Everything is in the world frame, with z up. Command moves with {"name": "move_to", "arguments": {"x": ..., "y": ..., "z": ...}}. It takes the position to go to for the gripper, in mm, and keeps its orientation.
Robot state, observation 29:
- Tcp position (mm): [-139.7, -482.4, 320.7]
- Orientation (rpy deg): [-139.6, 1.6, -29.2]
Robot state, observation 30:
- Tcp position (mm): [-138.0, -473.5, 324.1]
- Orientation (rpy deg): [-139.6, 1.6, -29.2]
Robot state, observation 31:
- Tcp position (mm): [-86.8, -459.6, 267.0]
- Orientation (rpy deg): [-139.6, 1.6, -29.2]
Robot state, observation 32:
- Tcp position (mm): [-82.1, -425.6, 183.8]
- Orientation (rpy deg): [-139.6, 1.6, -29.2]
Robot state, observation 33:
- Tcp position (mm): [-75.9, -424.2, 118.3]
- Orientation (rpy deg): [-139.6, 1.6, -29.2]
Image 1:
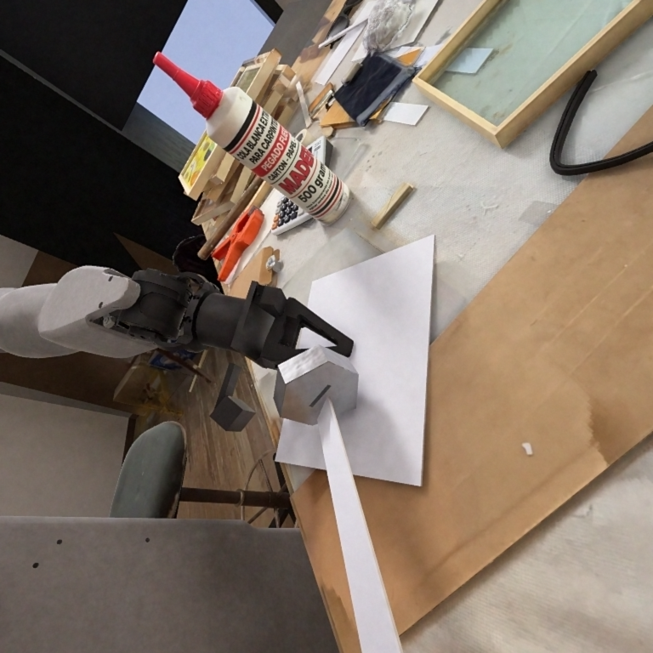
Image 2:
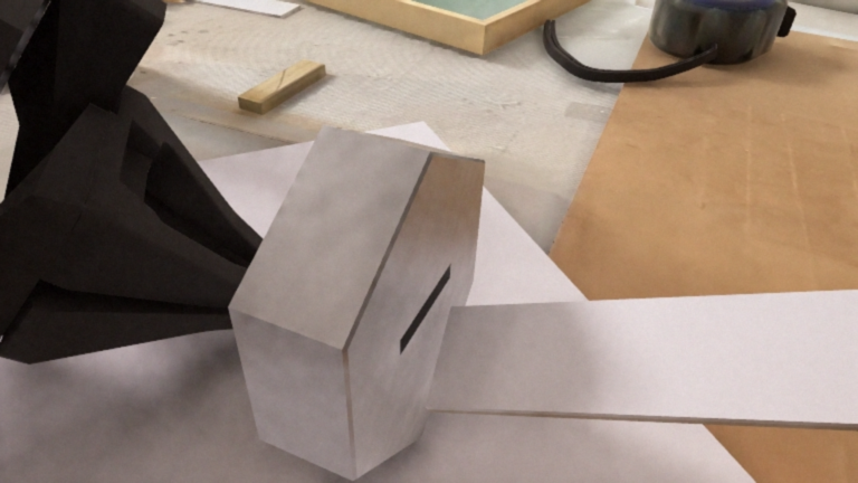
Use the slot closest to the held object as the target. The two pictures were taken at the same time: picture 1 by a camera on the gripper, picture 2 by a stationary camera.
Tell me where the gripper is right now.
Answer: [-75.9, -424.2, 118.3]
